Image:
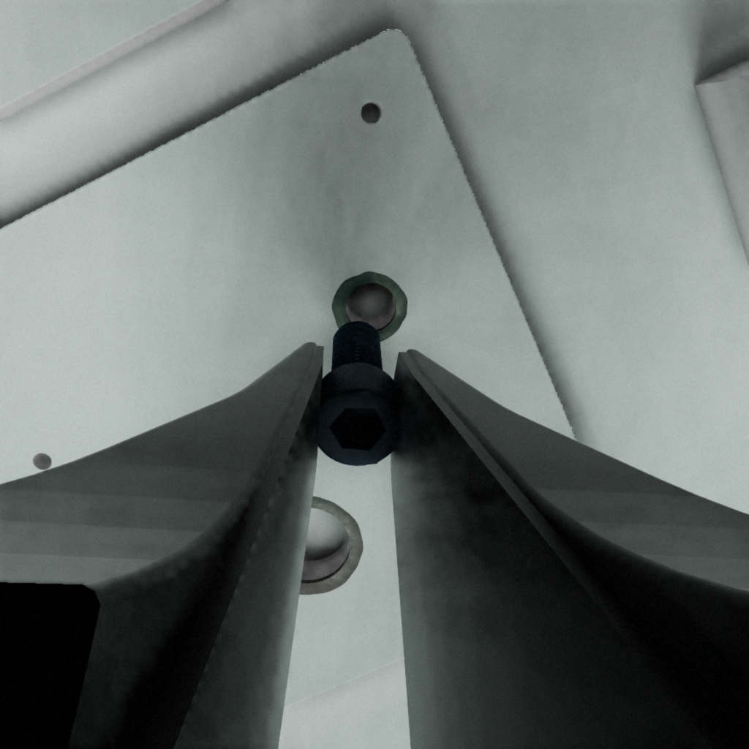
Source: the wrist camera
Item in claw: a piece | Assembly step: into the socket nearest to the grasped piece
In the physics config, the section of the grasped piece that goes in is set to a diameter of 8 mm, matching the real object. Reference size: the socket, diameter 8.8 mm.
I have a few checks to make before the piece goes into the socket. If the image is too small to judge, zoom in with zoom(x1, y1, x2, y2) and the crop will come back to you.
zoom(260, 230, 470, 440)
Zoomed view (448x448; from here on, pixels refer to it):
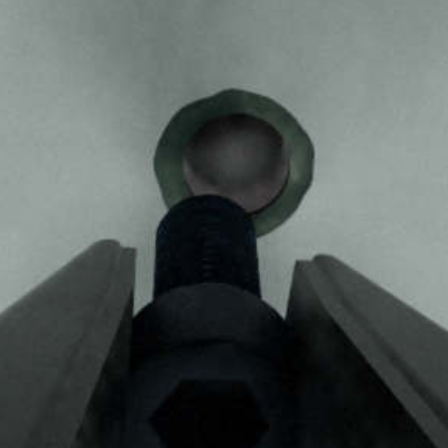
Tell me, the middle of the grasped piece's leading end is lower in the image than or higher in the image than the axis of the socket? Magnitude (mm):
Lower, 4.5 mm
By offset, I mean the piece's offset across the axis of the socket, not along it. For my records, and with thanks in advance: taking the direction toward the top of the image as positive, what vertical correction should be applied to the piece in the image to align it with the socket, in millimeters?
+4.5 mm
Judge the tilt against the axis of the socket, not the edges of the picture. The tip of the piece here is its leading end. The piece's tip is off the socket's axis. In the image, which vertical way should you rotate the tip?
Down
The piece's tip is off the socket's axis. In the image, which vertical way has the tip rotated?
Up
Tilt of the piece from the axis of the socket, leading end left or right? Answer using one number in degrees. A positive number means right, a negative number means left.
0.8
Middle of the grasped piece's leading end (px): (206, 238)
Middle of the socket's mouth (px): (236, 166)
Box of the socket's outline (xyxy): [183, 112, 290, 217]
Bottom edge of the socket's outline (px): (236, 218)
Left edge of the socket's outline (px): (182, 166)
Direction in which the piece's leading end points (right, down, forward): [-0.03, -0.46, 0.89]
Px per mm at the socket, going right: 12.0
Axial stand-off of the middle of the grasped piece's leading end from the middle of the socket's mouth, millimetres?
Unclear from nearly end-on: probably 2 to 16 mm. A look from the side would help.
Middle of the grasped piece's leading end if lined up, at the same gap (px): (239, 183)
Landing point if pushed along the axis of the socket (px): (204, 218)
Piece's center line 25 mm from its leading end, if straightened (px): (213, 341)
